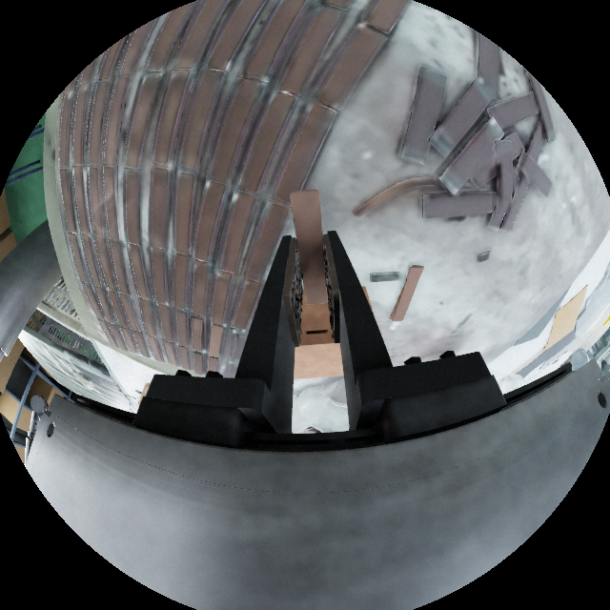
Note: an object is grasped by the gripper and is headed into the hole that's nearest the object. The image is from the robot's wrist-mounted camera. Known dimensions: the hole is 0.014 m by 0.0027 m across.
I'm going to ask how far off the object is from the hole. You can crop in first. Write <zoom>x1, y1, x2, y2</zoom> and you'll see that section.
<zoom>260, 230, 390, 360</zoom>
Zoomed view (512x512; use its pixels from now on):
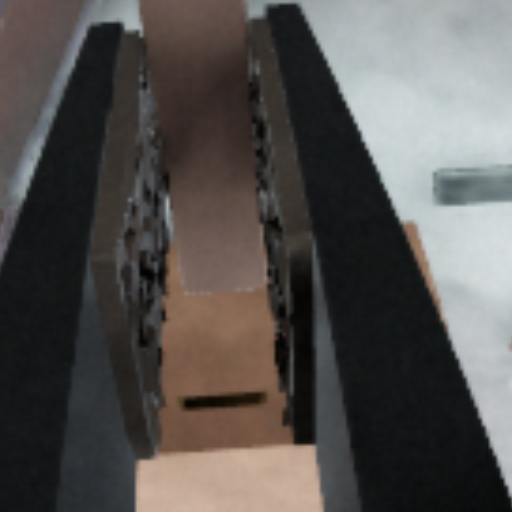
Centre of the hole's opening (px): (223, 401)
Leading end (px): (224, 292)
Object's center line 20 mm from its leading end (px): (212, 184)
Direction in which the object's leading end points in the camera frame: [0.11, 0.71, 0.69]
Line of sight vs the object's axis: 46°
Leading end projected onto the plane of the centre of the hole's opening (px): (238, 416)
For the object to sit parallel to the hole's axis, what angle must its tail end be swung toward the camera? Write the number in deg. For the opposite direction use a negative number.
0
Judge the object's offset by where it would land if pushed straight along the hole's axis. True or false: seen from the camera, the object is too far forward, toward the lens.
True
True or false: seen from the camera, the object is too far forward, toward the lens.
True
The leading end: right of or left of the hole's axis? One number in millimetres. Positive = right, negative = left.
2.3
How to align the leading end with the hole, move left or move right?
Left
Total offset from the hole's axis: 4.4 mm
